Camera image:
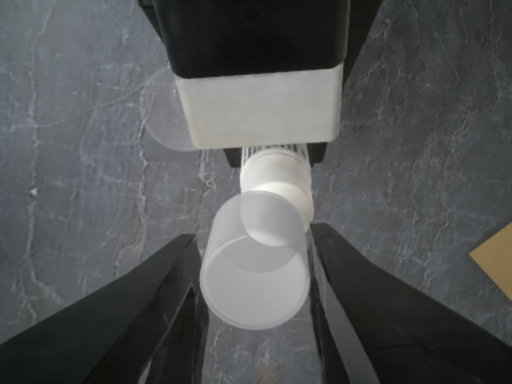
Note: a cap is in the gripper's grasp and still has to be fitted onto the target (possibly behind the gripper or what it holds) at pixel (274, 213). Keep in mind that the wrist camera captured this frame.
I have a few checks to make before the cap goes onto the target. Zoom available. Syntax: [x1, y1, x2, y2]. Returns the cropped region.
[170, 160, 330, 320]
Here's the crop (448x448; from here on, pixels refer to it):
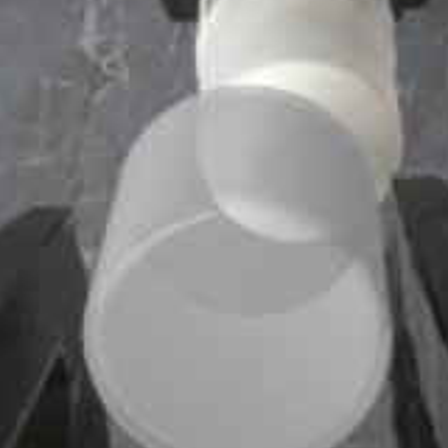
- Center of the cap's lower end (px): [247, 206]
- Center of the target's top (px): [293, 149]
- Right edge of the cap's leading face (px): [376, 212]
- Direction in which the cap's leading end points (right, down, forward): [0.03, -0.34, 0.94]
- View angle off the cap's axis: 24.4°
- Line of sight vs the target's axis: 22.5°
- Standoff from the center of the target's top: 18 mm
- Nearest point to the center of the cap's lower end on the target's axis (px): [292, 219]
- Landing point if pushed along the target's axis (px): [252, 137]
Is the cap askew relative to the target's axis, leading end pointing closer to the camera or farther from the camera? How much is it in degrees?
Farther, 0.4°
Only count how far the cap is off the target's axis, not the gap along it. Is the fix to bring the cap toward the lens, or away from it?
Away from the lens, 1 mm.
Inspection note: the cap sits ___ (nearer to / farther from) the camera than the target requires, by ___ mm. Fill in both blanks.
Nearer to, 1 mm
